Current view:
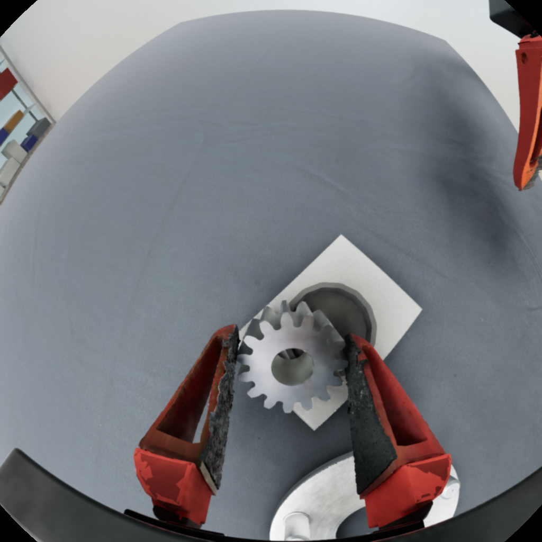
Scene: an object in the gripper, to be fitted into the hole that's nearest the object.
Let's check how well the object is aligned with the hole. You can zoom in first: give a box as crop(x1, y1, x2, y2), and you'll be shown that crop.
crop(180, 270, 440, 530)
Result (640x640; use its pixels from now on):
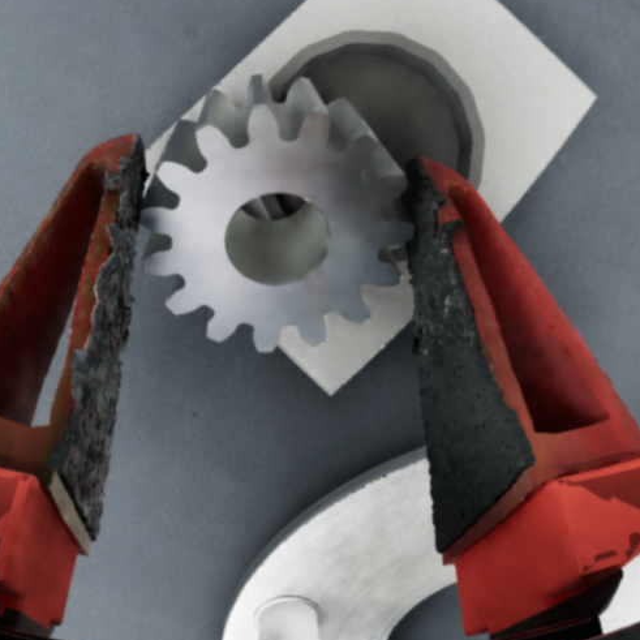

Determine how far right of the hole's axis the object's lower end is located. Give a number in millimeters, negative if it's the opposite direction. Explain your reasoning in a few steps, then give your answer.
Leading end at (271,183), hole at (370,145)
Gap along the axis ≈ 8.1 mm
Pushed straight in, it lands at (271,185)
Its miss has a component of 100.1 px left
Scale that way ≈ 4.92 px/mm
Offset = 100.1 / 4.92 = 20.3 mm
Answer: -20.3

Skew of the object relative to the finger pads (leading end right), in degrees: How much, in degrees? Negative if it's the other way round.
0

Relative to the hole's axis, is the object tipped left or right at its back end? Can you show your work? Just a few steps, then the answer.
Leading end at (271,183)
20 mm back along its center line: (276,226)
If it were straight, that would be at (270,177)
The difference has a component of 5.3 px right
At about 6.4 px/mm, that's 5.3 / 6.4 = 0.8 mm
Its back end leans asin(0.8 / 20) = 2° that way, so its leading end points left
Answer: right

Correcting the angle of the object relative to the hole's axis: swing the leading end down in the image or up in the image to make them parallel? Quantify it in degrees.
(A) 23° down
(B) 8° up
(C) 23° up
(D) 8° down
A

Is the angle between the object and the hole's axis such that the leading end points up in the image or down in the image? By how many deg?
up, 23°

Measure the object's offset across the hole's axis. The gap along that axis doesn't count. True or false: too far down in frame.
True

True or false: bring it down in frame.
False
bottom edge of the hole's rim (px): (373,253)
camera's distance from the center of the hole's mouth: 12.6 cm
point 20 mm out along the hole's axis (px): (387,133)
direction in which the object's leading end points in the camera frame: [0.03, -0.05, 1.00]
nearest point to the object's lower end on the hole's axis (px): (376,141)
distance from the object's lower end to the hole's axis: 21.7 mm
